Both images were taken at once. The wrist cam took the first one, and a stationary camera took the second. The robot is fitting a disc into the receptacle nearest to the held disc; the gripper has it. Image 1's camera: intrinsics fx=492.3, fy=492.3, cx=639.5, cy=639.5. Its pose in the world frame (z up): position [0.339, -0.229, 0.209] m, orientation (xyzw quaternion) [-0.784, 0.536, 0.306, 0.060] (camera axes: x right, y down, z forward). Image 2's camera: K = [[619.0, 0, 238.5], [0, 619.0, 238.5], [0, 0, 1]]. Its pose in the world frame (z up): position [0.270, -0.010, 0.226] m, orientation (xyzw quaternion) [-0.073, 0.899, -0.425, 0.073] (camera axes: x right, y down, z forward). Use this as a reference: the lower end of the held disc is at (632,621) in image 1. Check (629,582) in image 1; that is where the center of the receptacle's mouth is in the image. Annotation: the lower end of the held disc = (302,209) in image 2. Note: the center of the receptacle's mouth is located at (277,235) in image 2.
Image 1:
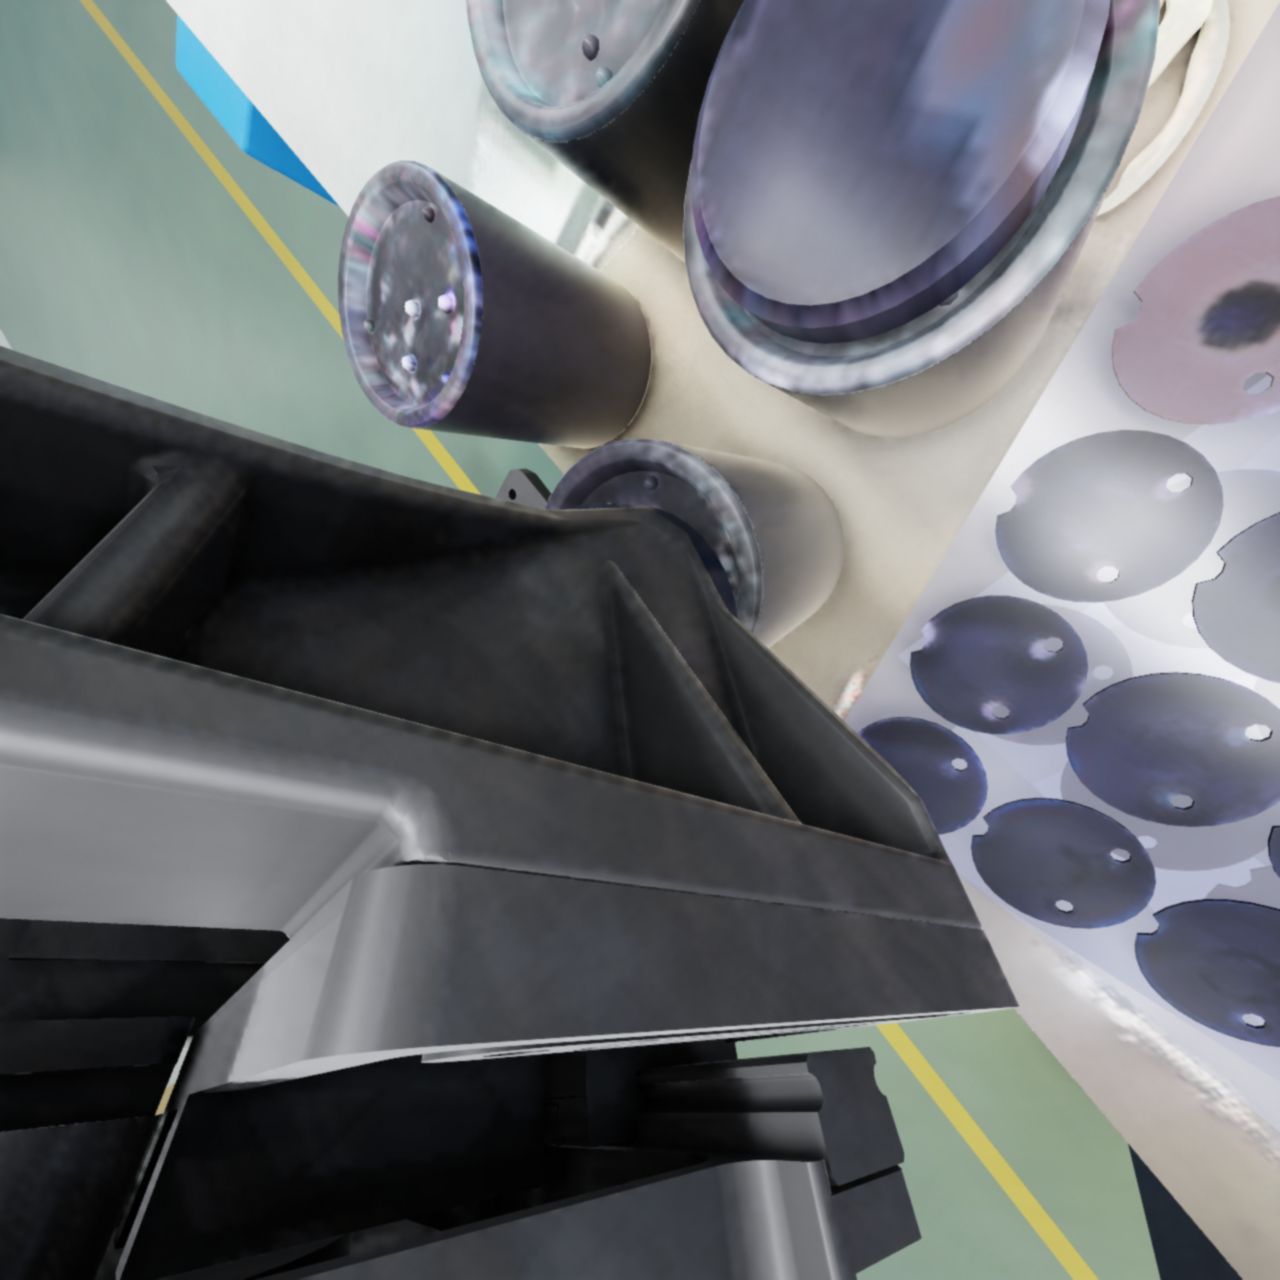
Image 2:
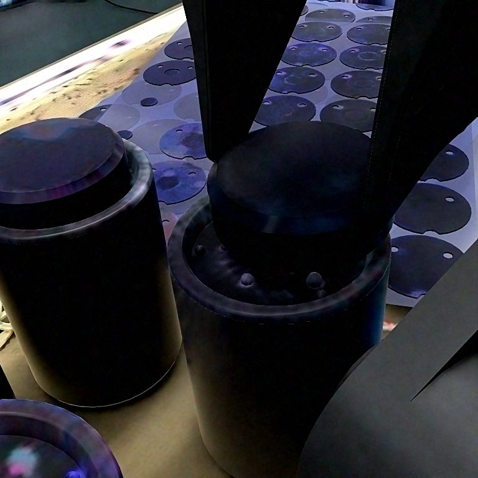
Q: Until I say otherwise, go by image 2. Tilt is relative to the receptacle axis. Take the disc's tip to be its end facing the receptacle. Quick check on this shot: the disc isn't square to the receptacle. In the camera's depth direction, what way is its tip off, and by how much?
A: Away from the camera, 1.9°

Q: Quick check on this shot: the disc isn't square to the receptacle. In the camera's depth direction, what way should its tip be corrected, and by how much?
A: Toward the camera, 1.9°

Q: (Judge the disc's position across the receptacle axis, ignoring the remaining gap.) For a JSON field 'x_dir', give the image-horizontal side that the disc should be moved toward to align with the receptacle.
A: left

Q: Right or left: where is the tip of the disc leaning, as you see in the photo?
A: right

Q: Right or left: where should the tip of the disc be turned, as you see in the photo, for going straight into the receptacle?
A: left

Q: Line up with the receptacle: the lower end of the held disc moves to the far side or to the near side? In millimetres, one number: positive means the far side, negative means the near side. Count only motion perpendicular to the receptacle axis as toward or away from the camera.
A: -6.2

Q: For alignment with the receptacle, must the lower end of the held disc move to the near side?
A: yes
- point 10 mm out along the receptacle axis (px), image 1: (607,587)
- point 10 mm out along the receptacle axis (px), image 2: (276,211)
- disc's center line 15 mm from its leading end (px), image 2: (300,171)
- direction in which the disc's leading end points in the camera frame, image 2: [0.11, 0.75, 0.65]
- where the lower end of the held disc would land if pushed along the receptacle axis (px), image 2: (302,223)
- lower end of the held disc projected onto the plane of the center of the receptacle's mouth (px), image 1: (644,617)
